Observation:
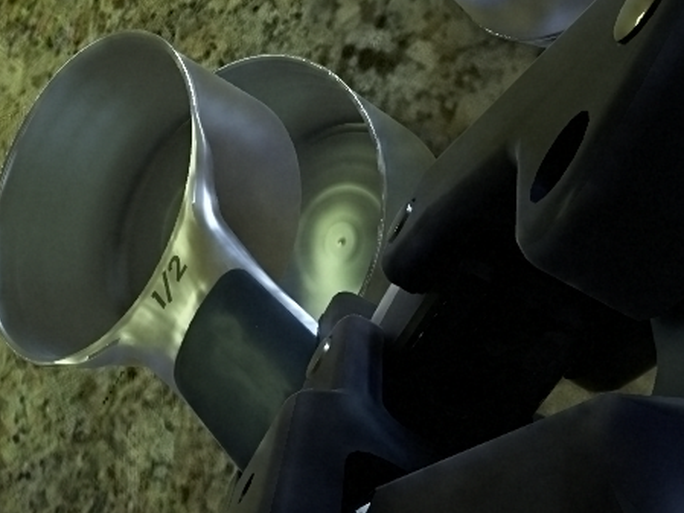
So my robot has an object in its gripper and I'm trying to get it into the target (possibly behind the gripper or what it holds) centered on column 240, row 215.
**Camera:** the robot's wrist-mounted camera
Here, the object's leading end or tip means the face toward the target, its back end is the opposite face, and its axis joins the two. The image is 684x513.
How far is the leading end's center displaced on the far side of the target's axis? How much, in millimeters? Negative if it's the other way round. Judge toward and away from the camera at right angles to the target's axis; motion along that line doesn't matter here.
-4

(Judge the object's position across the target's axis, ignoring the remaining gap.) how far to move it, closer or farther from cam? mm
farther, 4 mm

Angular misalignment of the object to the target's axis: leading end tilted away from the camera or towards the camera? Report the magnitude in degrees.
Towards, 7°

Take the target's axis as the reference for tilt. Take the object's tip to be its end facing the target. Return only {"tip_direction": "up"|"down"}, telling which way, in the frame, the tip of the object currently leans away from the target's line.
{"tip_direction": "down"}

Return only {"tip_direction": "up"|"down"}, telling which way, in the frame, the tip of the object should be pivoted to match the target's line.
{"tip_direction": "up"}

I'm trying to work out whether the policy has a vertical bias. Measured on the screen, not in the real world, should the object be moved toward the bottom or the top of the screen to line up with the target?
Top

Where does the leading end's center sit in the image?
(203, 227)

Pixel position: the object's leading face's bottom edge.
(161, 363)

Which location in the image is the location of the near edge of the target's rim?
(374, 247)

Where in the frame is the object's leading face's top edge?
(243, 97)

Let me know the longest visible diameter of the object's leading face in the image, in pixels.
278 px

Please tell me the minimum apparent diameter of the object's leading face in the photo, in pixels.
175 px

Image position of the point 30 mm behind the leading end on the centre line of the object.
(97, 195)

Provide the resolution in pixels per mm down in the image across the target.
4.0

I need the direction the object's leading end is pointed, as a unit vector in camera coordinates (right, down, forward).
[0.64, 0.30, 0.70]

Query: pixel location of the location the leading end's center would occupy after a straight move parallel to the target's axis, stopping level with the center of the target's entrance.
(248, 238)

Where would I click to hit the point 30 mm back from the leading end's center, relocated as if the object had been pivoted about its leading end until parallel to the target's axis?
(105, 205)
